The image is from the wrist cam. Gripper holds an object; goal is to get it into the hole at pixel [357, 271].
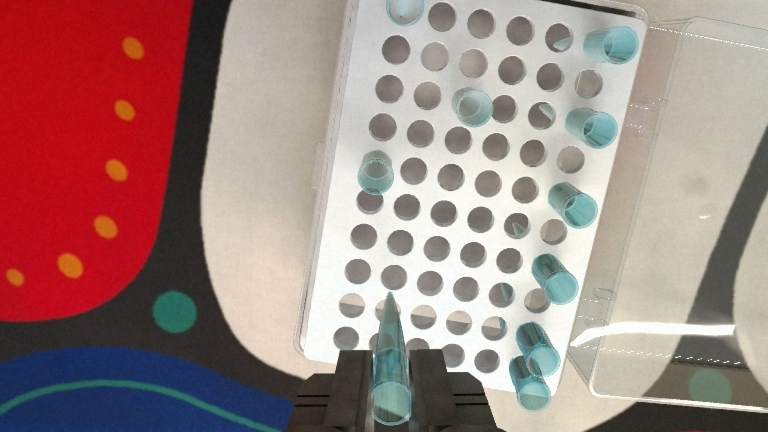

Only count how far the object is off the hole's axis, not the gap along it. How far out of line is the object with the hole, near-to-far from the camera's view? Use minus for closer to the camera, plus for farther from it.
+5.9 mm

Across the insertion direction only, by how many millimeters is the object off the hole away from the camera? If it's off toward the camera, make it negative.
+5.9 mm

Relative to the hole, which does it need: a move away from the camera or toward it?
toward

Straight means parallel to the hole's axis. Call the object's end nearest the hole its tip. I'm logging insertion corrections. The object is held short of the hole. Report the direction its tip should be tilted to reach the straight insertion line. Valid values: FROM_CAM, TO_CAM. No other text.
TO_CAM

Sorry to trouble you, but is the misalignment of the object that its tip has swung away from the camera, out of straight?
Yes

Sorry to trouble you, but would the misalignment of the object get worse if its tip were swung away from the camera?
Yes

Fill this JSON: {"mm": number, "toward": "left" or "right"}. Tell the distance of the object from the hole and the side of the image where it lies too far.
{"mm": 9.4, "toward": "right"}
